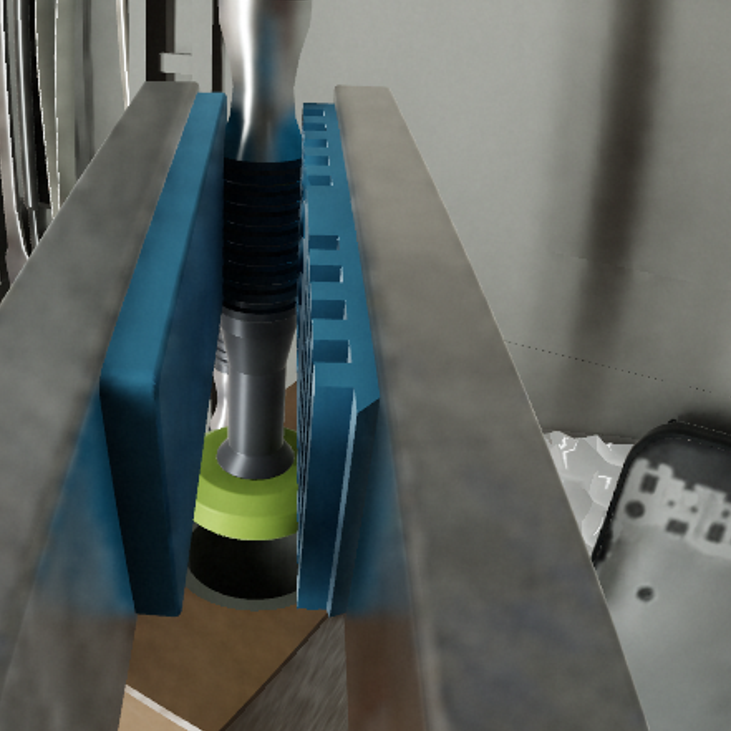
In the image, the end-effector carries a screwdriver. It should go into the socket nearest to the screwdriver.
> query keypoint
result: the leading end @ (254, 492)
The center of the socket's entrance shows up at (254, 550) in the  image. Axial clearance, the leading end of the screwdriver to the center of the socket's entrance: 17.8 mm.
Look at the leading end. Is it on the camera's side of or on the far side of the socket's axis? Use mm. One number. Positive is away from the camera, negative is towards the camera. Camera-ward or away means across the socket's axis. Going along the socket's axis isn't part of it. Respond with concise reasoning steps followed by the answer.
Leading end at (254, 492), socket at (254, 550)
Gap along the axis ≈ 17.8 mm
Pushed straight in, it lands at (253, 591)
Its miss has a component of 41.0 px towards the camera
Scale that way ≈ 4.7 px/mm
Offset = 41.0 / 4.7 = 8.7 mm
Answer: -8.7
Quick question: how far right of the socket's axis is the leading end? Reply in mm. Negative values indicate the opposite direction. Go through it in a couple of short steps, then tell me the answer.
Leading end at (254, 492), socket at (254, 550)
Gap along the axis ≈ 17.8 mm
Pushed straight in, it lands at (253, 591)
Its miss has a component of 0.8 px left
Scale that way ≈ 7.06 px/mm
Offset = 0.8 / 7.06 = 0.1 mm
Answer: -0.1
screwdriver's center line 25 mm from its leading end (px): (258, 313)
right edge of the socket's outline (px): (325, 550)
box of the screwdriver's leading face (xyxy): [176, 448, 333, 545]
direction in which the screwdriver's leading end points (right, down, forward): [-0.02, 0.95, 0.31]
